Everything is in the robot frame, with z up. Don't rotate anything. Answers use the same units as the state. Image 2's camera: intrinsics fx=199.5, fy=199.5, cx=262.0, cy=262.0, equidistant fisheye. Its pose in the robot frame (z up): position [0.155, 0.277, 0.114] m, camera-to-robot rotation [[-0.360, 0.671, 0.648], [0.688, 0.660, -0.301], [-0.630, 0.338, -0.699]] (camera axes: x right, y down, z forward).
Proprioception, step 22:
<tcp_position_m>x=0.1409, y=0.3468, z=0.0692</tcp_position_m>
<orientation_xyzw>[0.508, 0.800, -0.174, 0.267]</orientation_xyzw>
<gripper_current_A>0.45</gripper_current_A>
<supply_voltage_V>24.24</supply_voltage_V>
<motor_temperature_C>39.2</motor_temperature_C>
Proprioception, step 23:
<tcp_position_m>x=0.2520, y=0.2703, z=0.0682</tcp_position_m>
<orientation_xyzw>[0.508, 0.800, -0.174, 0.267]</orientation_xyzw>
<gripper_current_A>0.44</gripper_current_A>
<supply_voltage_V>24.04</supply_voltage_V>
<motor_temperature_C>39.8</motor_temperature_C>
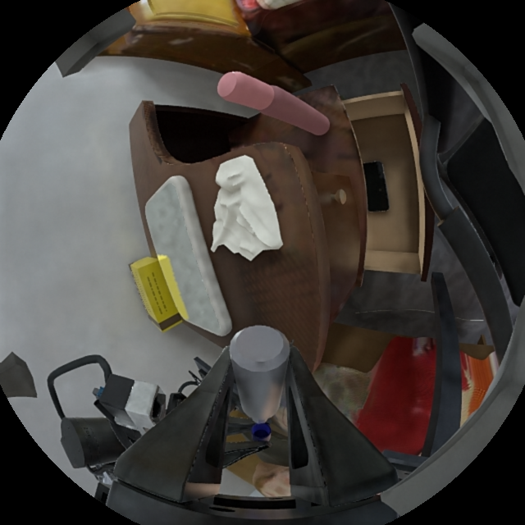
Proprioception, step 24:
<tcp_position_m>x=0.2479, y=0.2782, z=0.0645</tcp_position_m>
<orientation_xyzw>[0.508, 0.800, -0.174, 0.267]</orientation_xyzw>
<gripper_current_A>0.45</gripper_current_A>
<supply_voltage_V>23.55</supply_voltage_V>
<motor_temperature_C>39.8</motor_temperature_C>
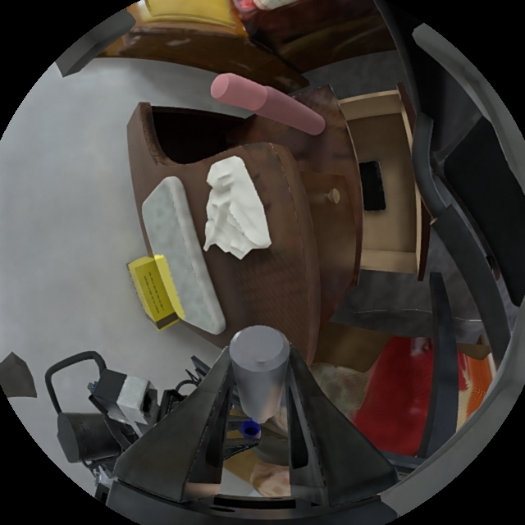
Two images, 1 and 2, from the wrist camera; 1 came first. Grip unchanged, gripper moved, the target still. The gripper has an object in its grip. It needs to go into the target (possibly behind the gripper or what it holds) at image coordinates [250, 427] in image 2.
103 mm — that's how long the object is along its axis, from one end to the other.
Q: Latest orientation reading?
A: [0.508, 0.800, -0.174, 0.267]
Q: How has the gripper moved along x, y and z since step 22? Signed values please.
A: x=0.1070, y=-0.0686, z=-0.0047
